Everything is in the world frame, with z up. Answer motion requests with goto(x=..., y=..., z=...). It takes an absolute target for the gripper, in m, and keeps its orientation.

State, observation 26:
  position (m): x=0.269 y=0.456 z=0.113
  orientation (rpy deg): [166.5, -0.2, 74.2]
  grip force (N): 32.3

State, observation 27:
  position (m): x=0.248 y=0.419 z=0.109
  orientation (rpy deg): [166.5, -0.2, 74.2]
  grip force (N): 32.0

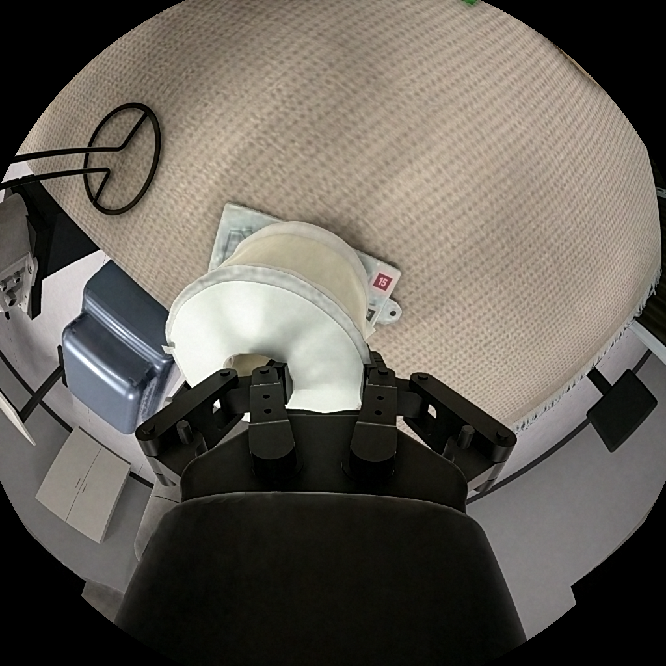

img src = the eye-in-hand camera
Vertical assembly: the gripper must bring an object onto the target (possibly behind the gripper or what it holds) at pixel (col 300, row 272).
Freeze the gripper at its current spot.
goto(x=0.248, y=0.419, z=0.109)
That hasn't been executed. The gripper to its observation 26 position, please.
goto(x=0.269, y=0.456, z=0.113)
